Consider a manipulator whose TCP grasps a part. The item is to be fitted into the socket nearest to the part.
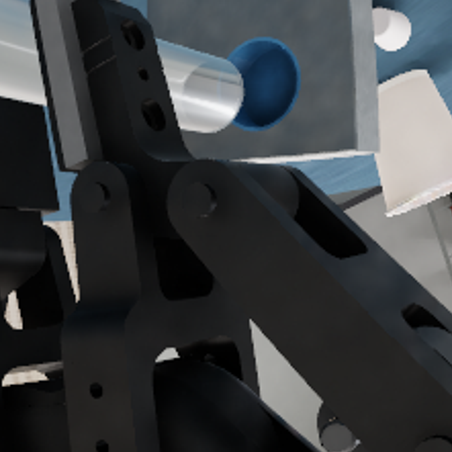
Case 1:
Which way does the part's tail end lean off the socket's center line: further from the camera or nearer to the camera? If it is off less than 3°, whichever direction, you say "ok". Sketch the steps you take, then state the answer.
Leading end at [211, 95]
50 mm back along its center line: [89, 66]
If it were straight, that would be at [88, 65]
The difference has a component of 1.0 px nearer to the camera
At about 3.25 px/mm, that's 1.0 / 3.25 = 0.3 mm
Its tail end leans asin(0.3 / 50) = 0° that way
Final answer: ok
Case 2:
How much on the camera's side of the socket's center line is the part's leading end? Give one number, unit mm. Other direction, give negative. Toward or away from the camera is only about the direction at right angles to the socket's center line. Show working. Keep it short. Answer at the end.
Leading end at [211, 95], socket at [257, 83]
Gap along the axis ≈ 8.8 mm
Pushed straight in, it lands at [227, 98]
Its miss has a component of 24.9 px further from the camera
Scale that way ≈ 3.0 px/mm
Offset = 24.9 / 3.0 = 8.3 mm
Final answer: -8.3
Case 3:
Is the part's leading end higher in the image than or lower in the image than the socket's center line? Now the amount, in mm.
6.0 mm lower
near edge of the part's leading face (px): [243, 103]
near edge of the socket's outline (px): [295, 92]
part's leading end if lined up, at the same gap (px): [241, 79]
